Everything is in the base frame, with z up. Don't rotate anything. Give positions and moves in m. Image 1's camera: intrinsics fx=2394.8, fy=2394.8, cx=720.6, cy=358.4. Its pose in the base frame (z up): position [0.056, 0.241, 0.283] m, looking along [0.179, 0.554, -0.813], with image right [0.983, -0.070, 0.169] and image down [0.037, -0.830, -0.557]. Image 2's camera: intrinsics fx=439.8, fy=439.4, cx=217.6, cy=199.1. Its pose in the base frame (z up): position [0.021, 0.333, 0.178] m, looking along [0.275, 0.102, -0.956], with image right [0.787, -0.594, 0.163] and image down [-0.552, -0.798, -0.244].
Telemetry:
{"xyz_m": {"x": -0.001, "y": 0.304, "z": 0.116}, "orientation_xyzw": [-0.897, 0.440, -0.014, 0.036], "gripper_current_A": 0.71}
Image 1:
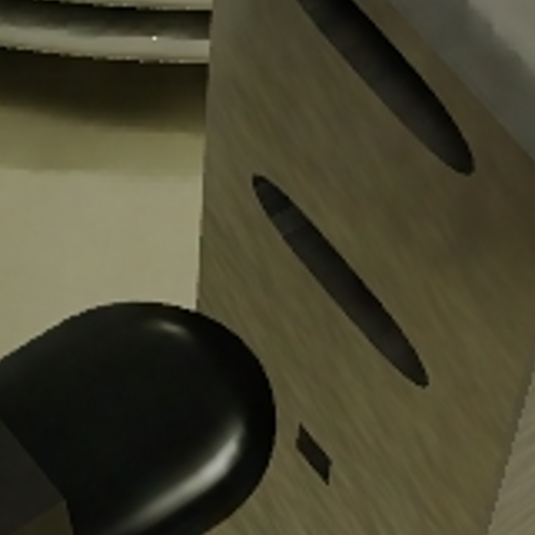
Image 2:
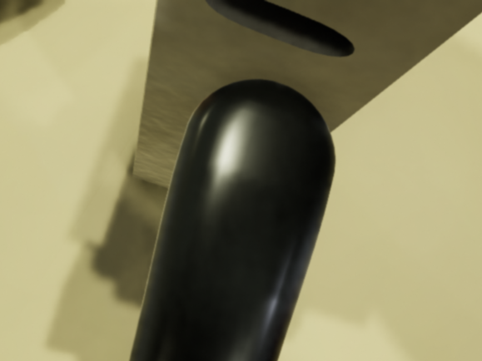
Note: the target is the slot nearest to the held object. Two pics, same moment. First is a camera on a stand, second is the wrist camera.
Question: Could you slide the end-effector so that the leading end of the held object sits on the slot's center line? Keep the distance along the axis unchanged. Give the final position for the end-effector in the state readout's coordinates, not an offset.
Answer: {"x": -0.002, "y": 0.305, "z": 0.115}
